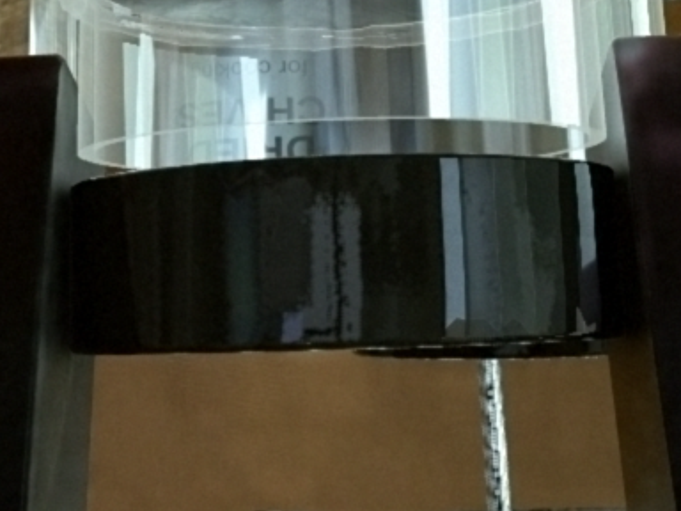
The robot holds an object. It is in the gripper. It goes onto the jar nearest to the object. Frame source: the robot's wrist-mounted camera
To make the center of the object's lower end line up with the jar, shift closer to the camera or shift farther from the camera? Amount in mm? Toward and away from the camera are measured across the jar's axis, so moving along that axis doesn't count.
Closer, 8 mm
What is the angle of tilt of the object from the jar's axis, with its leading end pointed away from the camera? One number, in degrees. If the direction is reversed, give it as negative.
0.5
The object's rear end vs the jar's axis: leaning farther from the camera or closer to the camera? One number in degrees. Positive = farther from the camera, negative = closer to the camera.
-0.5
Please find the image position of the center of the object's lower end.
[341, 183]
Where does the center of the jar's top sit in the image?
[340, 150]
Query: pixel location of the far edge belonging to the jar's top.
[341, 173]
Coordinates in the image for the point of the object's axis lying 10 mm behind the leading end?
[346, 311]
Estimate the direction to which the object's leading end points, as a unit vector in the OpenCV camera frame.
[-0.03, -0.95, 0.30]
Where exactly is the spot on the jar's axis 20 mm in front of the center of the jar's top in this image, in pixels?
[351, 429]
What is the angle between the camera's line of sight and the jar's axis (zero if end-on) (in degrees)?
84.2 degrees
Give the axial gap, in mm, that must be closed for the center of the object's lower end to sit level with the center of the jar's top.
2 mm
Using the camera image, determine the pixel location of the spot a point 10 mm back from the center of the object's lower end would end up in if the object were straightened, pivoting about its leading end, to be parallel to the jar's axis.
[346, 311]
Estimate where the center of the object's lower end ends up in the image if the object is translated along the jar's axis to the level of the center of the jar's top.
[340, 160]
